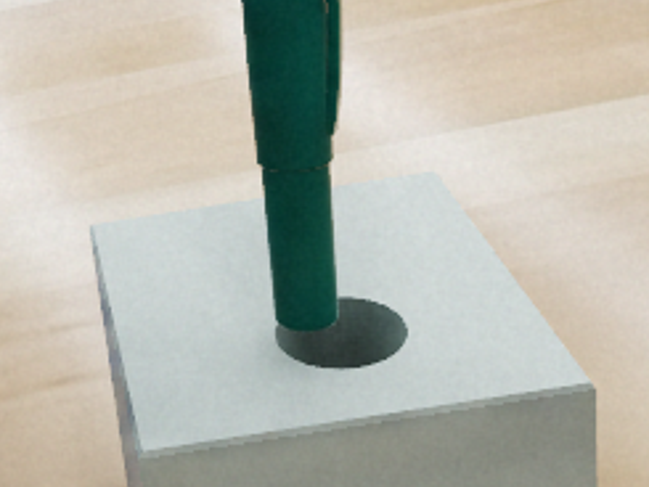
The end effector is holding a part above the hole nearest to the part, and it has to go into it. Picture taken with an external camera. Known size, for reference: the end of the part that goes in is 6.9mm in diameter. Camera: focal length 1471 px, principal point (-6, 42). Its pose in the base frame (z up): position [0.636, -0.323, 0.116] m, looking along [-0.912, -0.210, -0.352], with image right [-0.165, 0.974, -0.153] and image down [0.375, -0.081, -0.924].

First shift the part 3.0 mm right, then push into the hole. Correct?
Not yet. Tilt the part's top 10° toward the camera, pivoting on its lower end. Then make that move, and push it straight in.
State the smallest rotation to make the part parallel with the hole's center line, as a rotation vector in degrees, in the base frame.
[1, 10, 0]
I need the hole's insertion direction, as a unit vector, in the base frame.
[0.00, 0.00, -1.00]
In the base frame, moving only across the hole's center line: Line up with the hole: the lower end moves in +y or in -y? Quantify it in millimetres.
+y, 3.0 mm
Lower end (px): (307, 322)
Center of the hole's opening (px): (340, 331)
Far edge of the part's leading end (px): (306, 309)
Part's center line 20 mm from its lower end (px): (292, 118)
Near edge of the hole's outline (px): (344, 369)
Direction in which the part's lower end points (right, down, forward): [0.11, 0.97, 0.20]
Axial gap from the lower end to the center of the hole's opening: 1.8 mm
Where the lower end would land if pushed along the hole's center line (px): (308, 337)
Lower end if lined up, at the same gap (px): (339, 315)
